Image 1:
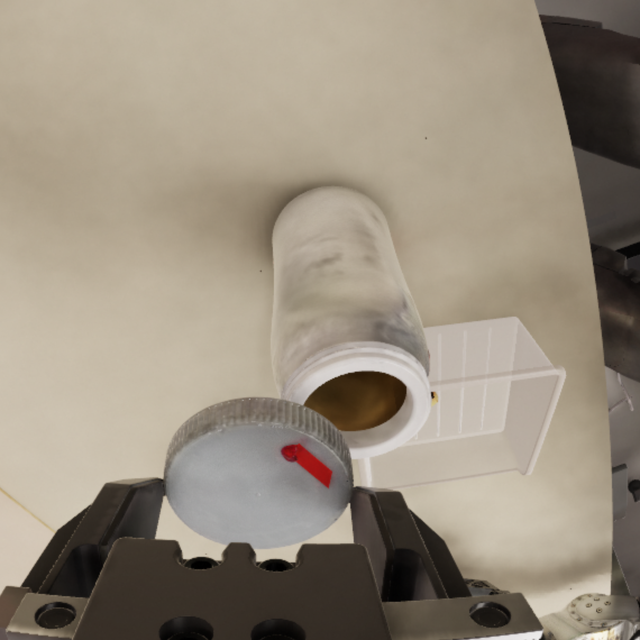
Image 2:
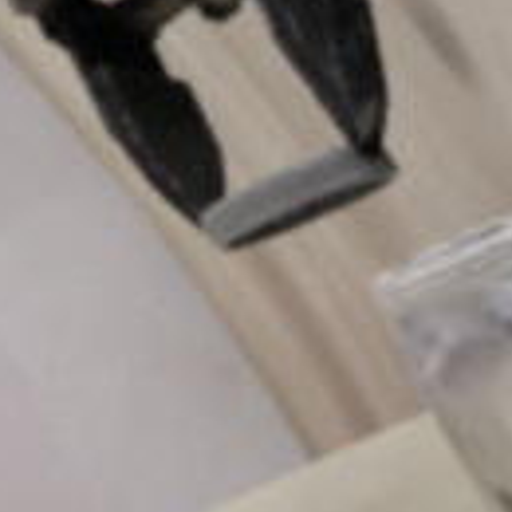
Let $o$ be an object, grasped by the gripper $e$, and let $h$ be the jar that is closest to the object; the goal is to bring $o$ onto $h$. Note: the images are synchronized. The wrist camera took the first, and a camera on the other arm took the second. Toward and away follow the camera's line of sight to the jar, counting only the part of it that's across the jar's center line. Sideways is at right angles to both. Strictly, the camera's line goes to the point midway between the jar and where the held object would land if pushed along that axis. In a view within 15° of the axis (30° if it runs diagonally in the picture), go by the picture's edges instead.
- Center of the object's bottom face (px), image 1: x=258, y=469
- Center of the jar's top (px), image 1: x=357, y=413
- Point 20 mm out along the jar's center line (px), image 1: x=365, y=466
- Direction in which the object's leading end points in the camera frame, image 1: [-0.05, -0.60, 0.80]
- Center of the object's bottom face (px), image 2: x=309, y=212
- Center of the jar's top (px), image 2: x=452, y=245
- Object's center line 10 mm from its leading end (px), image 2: x=286, y=176
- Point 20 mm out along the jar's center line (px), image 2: x=401, y=167
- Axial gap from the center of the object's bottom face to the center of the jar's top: 2.00 cm
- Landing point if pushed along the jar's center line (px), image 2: x=357, y=284
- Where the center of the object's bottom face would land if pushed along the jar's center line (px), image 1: x=259, y=416

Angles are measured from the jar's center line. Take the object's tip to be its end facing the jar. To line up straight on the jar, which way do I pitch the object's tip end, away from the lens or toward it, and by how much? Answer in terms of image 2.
Away from the lens, 5°

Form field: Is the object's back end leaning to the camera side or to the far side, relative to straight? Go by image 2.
The back end leans 5° to the far side.

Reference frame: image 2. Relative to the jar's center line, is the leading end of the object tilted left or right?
Left

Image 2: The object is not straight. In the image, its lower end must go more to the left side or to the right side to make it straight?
right

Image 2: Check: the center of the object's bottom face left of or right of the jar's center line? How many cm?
2.56 cm left

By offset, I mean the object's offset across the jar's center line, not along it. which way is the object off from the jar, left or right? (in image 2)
left

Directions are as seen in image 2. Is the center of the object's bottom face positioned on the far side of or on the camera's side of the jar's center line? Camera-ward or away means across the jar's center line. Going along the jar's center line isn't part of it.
Far side

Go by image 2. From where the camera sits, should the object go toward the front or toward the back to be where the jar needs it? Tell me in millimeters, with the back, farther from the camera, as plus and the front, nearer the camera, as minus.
-14.1 mm
